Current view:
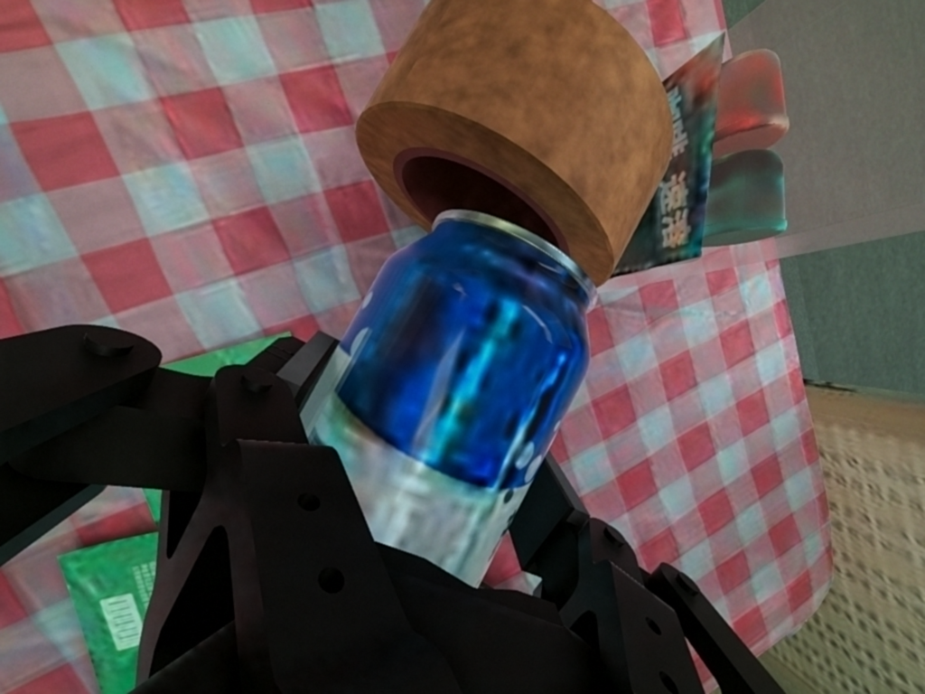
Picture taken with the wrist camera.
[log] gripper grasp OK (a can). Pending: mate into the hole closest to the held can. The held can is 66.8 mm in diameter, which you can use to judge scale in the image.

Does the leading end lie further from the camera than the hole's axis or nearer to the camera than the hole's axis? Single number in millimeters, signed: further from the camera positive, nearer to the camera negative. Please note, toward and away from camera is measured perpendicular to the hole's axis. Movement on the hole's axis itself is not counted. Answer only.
-31.1
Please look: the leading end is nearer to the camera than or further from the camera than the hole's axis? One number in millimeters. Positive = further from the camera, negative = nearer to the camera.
-31.1
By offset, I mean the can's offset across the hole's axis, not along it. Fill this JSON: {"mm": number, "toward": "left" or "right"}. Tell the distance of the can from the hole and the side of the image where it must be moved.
{"mm": 17.3, "toward": "left"}
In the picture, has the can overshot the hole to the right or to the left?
It has overshot to the right.
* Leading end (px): (513, 264)
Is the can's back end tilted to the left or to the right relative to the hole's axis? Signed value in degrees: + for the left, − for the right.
-0.8
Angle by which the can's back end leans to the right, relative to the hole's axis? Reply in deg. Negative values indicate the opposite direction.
0.8
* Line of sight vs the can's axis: 71.7°
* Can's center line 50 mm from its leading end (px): (436, 409)
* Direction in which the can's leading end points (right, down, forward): [0.47, -0.88, 0.06]
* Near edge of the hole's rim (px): (494, 180)
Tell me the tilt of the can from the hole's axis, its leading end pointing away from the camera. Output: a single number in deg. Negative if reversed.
-0.3
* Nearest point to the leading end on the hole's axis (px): (456, 262)
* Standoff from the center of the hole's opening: 18.3 mm
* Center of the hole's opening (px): (479, 222)
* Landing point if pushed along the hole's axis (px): (541, 214)
